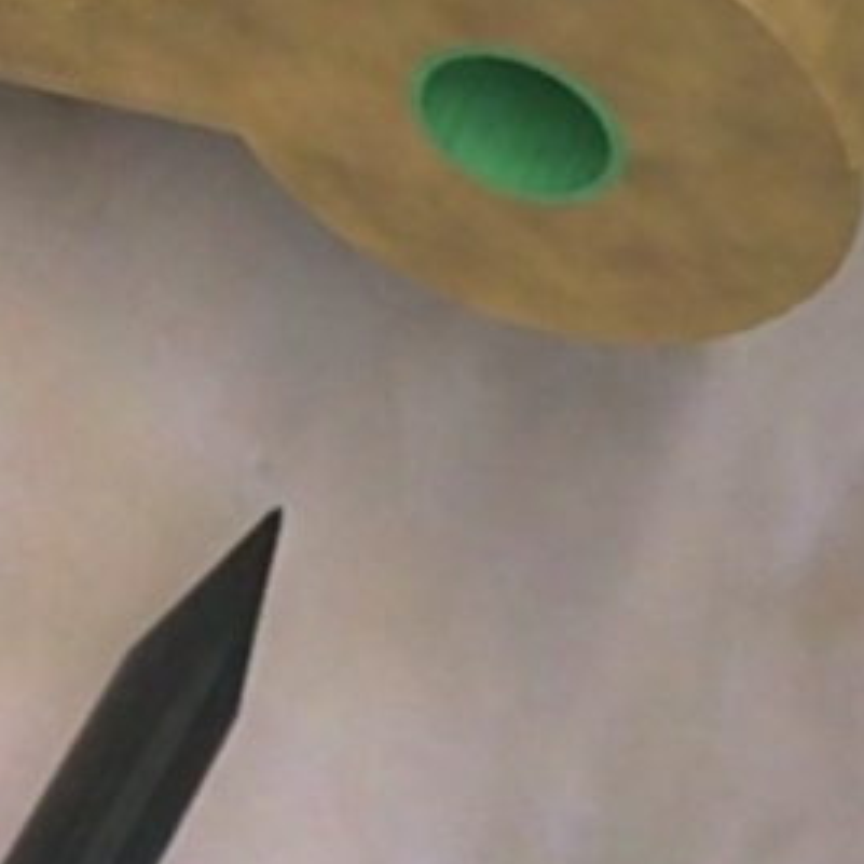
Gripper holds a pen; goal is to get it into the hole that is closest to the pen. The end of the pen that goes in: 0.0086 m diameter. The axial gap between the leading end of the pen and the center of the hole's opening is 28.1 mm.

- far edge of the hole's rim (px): (488, 177)

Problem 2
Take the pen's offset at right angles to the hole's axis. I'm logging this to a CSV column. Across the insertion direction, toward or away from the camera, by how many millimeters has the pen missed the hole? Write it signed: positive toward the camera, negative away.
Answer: -8

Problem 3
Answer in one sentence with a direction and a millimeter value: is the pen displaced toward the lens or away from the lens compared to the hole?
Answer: It is displaced 8 mm away from the lens.
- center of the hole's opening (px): (514, 125)
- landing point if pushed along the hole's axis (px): (448, 168)

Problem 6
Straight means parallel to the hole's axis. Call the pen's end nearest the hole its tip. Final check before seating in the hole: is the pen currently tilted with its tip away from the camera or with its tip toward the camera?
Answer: It is tilted with its tip 9° away from the camera.

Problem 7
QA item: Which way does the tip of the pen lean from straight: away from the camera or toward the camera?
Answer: The tip leans 9° away from the camera.
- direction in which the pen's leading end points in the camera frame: [0.45, -0.79, 0.42]

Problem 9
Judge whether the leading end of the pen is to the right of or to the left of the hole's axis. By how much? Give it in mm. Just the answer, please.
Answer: left, 3 mm

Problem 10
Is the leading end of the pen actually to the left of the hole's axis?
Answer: yes
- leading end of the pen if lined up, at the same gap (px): (344, 474)
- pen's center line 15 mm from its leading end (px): (184, 677)
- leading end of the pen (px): (281, 506)
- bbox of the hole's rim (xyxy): [420, 55, 611, 193]
